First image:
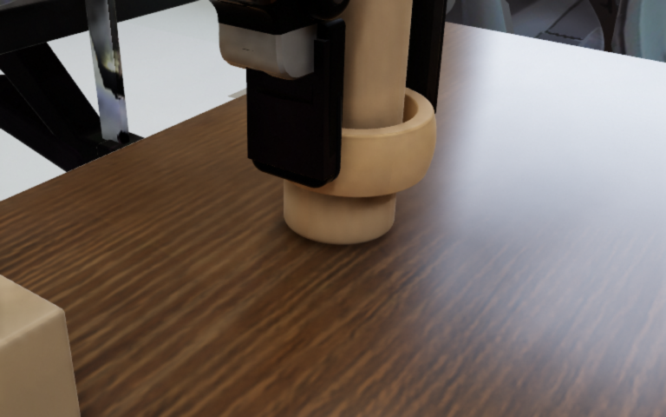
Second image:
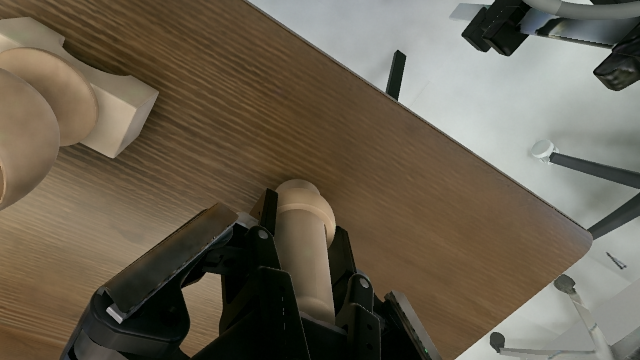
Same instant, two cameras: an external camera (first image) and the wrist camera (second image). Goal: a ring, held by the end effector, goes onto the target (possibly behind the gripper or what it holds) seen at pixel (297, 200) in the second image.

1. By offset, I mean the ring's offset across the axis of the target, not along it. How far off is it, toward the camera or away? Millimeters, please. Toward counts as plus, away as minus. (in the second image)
-1.9 mm
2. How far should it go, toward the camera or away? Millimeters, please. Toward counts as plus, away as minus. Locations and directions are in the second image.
+1.9 mm
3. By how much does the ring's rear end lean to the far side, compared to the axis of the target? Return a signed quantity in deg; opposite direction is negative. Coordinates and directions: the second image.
+1
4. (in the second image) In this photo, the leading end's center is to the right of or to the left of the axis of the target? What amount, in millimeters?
0.0 mm
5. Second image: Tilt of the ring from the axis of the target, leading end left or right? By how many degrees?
0°
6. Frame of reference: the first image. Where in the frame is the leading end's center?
(349, 161)
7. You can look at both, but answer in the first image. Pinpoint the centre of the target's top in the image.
(339, 214)
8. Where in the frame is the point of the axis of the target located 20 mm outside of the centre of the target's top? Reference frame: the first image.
(342, 145)
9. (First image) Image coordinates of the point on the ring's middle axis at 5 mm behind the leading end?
(350, 143)
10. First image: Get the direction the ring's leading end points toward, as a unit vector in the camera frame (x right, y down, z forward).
[-0.04, 0.88, 0.48]
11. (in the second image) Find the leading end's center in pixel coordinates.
(297, 217)
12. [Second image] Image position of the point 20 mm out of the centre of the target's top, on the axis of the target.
(297, 219)
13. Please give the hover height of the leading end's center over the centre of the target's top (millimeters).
15.5
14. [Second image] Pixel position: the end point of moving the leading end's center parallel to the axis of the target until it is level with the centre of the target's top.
(297, 202)
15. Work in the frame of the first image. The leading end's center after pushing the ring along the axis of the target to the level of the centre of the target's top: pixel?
(346, 214)
